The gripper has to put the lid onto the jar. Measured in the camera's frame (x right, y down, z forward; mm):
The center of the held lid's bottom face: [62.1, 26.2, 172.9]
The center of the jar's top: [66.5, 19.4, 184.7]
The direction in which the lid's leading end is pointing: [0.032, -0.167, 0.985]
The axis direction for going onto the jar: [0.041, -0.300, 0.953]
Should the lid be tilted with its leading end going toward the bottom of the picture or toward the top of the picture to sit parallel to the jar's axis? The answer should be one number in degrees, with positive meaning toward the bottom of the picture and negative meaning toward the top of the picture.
-8
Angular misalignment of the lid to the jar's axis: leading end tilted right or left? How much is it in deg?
Left, 1°
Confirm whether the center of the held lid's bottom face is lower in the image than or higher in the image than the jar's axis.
Lower
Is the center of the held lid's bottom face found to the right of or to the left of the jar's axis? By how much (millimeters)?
Left, 4 mm
